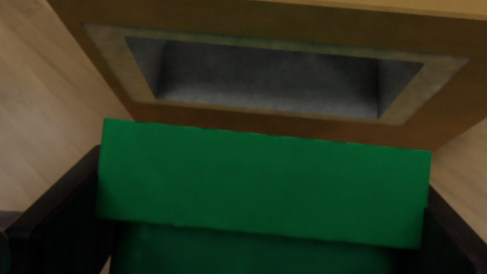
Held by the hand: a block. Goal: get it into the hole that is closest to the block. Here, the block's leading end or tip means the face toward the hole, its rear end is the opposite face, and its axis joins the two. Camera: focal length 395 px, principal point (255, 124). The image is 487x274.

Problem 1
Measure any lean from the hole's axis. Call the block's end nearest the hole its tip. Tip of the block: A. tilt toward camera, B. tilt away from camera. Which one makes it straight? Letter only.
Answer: B
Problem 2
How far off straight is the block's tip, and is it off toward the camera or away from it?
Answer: 18.7°, toward the camera
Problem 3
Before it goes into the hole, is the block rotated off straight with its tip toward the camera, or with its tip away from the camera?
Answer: It's rotated with its tip toward the camera.
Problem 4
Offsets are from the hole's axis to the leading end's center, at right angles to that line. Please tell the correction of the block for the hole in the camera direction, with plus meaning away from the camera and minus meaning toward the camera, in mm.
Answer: +2.7 mm
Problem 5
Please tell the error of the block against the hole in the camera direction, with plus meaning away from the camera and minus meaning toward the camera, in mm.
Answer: -2.7 mm
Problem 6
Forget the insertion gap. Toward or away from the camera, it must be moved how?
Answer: Away from the camera
